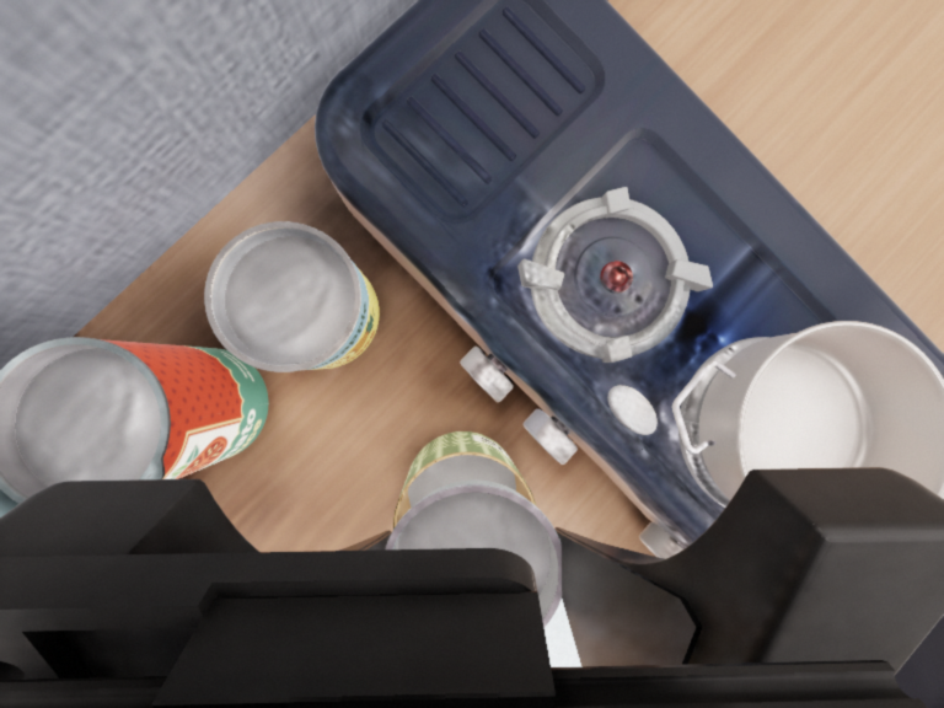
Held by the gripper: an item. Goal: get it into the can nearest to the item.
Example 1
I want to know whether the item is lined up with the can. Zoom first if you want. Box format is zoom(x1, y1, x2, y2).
zoom(270, 358, 620, 708)
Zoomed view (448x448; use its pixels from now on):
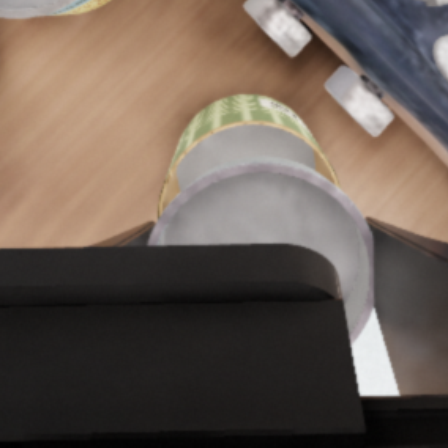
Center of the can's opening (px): (251, 213)
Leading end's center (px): (260, 252)
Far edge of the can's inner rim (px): (265, 302)
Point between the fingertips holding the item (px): (256, 231)
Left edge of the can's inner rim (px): (162, 230)
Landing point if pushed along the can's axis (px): (255, 218)
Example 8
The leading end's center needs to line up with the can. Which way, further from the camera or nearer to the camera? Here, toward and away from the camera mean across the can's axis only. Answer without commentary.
Nearer
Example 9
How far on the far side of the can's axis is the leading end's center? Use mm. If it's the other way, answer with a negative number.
1.7
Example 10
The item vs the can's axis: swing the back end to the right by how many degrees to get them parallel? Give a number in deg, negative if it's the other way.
4
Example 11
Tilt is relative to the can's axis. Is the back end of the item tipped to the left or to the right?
left
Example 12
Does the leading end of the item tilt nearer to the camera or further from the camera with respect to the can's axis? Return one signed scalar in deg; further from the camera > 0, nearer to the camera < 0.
-6
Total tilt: 7 deg
